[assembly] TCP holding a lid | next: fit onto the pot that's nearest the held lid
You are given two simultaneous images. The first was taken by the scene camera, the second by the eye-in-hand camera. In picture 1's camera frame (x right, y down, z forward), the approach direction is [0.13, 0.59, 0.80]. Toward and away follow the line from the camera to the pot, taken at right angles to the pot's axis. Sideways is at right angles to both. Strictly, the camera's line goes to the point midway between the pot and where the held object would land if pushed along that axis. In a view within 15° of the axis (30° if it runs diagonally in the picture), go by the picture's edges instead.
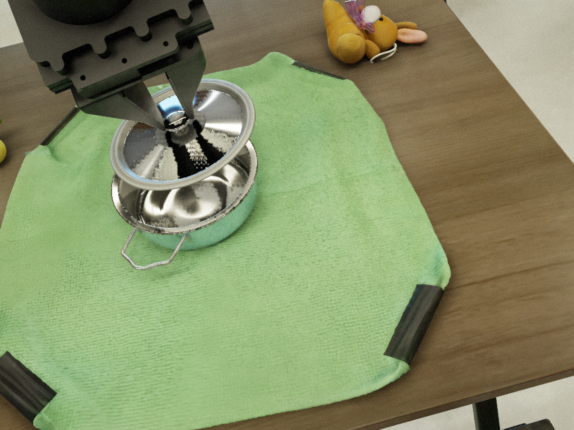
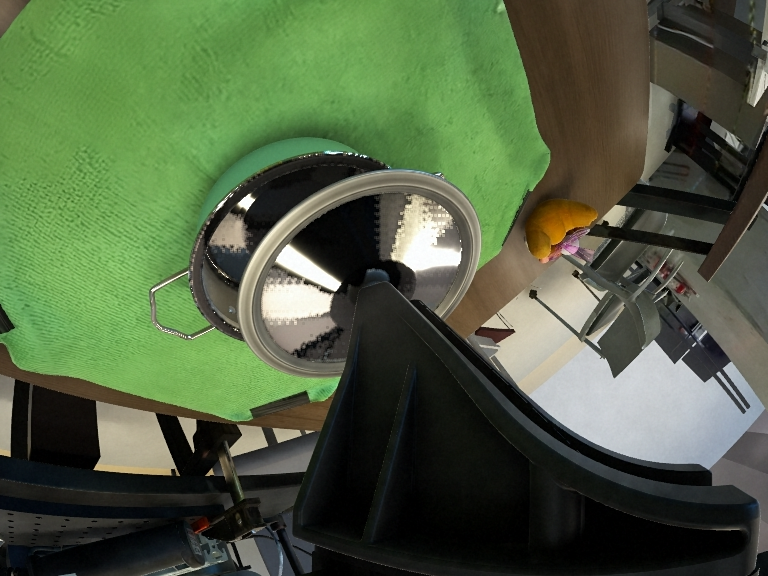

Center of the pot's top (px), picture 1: (183, 171)
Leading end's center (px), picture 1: (182, 132)
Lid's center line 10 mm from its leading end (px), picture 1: (176, 121)
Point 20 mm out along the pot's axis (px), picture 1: (174, 150)
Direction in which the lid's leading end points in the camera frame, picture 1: [0.22, 0.58, 0.78]
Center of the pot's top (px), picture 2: (313, 267)
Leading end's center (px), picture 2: (369, 290)
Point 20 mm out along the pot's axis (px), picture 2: (332, 302)
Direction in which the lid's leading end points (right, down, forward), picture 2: [-0.43, -0.64, 0.64]
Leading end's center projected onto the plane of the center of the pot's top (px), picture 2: (346, 253)
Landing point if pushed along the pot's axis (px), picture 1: (192, 155)
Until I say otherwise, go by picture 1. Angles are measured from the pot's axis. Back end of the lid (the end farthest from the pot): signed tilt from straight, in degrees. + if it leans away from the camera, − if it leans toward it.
2°
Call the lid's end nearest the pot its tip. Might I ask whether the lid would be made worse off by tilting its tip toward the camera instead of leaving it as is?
Yes
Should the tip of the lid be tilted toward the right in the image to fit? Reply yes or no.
no
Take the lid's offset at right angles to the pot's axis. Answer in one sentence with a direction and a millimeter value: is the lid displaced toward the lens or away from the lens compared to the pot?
It is displaced 11.1 mm away from the lens.
